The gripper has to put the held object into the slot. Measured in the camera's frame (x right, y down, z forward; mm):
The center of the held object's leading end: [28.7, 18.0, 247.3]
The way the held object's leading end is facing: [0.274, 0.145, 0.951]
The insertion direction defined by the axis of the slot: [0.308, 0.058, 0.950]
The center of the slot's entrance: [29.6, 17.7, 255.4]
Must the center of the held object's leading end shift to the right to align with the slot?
no
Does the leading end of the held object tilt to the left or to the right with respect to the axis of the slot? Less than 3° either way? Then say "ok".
ok
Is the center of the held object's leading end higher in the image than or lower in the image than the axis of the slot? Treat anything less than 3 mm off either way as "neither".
neither
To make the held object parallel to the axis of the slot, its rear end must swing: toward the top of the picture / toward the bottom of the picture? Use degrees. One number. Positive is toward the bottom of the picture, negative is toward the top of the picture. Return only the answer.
+5.0
